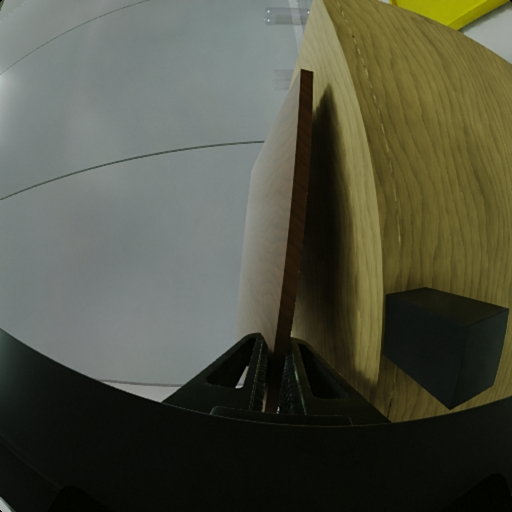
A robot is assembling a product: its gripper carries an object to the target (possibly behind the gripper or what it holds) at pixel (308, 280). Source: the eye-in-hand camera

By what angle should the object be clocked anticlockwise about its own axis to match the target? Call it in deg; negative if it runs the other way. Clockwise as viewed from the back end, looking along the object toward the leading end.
1.4
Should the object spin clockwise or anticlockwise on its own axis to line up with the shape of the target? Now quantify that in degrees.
1.4 degrees anticlockwise
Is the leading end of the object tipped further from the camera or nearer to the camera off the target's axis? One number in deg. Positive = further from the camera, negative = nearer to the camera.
7.8
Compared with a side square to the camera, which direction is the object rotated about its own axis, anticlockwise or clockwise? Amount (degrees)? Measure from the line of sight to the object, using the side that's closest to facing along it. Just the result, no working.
4.1 degrees clockwise
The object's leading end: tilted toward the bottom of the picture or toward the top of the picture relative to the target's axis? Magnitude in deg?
9.9 degrees down
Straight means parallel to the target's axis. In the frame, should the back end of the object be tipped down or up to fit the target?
down
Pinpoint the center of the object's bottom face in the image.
(260, 260)
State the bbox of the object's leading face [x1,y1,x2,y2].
[240, 71, 313, 455]
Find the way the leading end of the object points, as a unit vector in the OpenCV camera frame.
[0.99, 0.10, 0.14]
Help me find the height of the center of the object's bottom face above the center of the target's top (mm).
28.0
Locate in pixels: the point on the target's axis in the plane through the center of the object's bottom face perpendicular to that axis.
(263, 285)
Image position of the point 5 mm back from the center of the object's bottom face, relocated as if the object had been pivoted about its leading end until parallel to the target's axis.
(252, 260)
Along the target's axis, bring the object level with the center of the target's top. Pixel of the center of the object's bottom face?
(306, 256)
